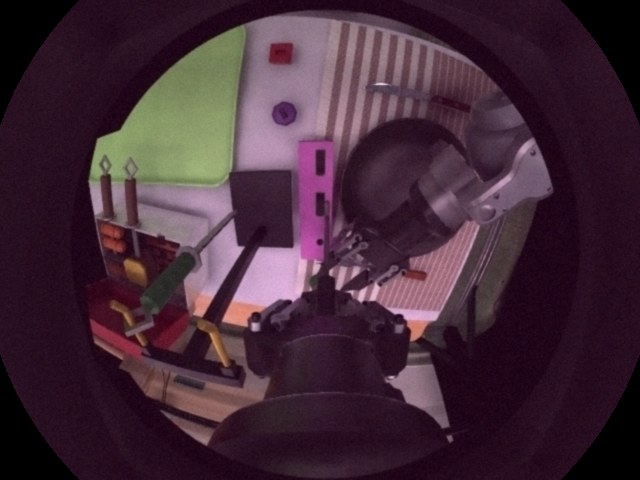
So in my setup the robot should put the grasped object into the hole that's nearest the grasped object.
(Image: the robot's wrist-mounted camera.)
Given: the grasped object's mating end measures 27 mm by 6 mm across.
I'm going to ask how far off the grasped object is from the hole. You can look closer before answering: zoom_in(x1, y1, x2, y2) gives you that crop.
zoom_in(260, 150, 400, 290)
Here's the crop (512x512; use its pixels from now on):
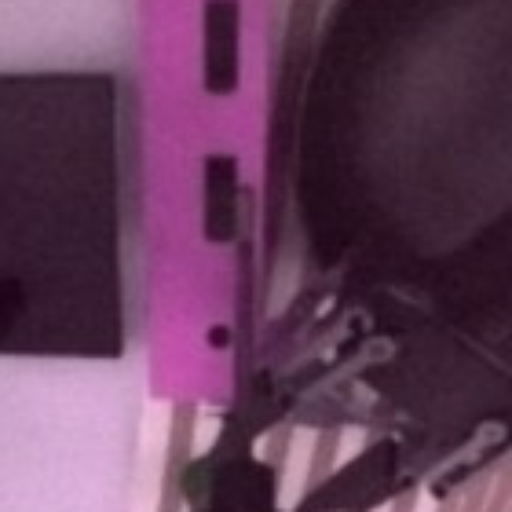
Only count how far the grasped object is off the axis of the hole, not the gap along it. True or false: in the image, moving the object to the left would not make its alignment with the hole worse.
True
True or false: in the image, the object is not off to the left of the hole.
True
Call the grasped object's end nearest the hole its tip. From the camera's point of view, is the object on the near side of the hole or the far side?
The near side.
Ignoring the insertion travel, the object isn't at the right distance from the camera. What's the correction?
Move it farther from the camera.
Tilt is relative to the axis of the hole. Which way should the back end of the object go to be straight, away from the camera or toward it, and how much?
Toward the camera, 27 degrees.
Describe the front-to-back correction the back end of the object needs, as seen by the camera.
Leaning toward the camera
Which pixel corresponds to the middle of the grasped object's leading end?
(245, 213)
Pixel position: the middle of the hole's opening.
(220, 199)
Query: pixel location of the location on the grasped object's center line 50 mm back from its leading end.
(244, 334)
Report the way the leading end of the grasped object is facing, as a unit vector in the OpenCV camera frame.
[0.03, -0.80, 0.60]
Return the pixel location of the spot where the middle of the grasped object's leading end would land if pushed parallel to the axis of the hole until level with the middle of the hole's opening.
(245, 194)
